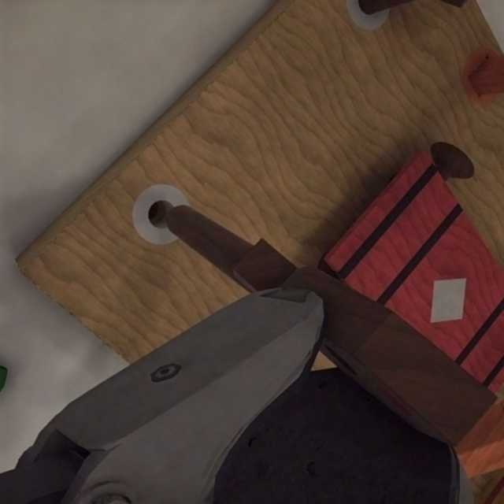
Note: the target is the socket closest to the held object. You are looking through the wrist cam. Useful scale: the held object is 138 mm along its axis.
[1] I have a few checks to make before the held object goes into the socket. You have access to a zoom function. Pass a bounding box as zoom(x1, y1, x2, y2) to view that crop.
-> zoom(100, 160, 220, 280)
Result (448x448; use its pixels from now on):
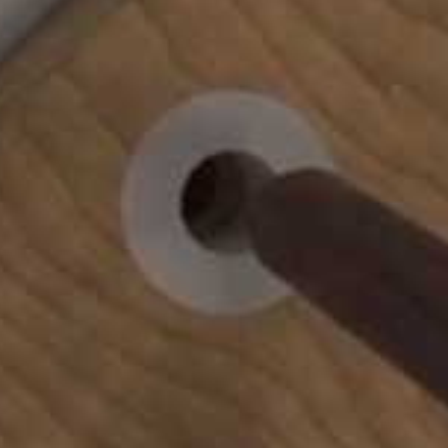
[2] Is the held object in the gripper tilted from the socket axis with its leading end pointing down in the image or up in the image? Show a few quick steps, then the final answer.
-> Leading end at [292, 216]
30 mm back along its center line: [409, 295]
If it were straight, that would be at [412, 258]
The difference has a component of 36.3 px down in the image
At about 12.13 px/mm, that's 36.3 / 12.13 = 3.0 mm
Its rear end leans asin(3.0 / 30) = 6° that way, so its leading end points up in the image
So: up
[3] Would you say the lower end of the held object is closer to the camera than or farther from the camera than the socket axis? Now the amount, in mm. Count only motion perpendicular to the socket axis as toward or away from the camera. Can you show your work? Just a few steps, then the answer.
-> Leading end at [292, 216], socket at [232, 203]
Gap along the axis ≈ 28.0 mm
Pushed straight in, it lands at [204, 185]
Its miss has a component of 32.0 px closer to the camera
Scale that way ≈ 9.11 px/mm
Offset = 32.0 / 9.11 = 3.5 mm
So: closer, 3.5 mm
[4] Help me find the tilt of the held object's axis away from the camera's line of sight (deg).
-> 23 degrees
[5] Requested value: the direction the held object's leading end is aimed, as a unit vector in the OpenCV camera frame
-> [-0.43, -0.27, 0.86]
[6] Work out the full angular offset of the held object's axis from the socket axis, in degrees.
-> 6 degrees
